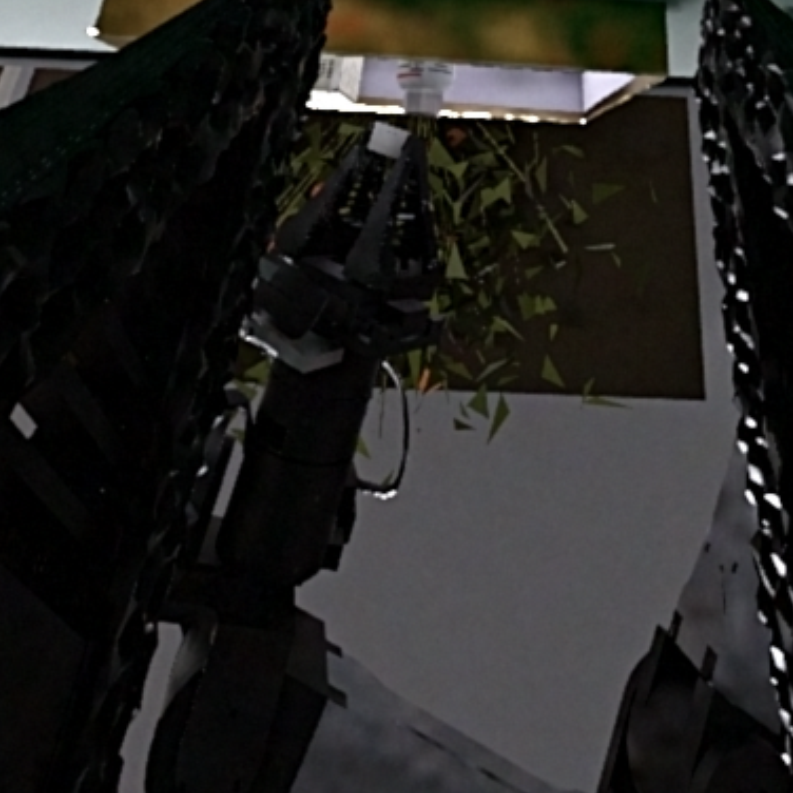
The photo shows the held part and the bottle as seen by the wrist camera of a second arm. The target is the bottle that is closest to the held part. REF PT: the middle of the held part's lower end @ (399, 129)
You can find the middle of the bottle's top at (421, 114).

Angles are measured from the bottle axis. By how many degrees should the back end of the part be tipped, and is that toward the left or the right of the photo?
14°, toward the right.
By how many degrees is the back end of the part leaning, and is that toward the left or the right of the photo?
14°, toward the left.
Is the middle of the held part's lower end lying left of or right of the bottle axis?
left
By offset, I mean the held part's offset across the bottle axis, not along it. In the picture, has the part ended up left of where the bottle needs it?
Yes
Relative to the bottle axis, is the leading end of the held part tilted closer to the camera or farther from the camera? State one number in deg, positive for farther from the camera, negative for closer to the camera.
-4
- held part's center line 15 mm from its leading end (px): (390, 155)
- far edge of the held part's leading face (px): (400, 130)
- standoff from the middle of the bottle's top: 8.7 mm
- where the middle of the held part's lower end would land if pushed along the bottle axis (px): (401, 114)
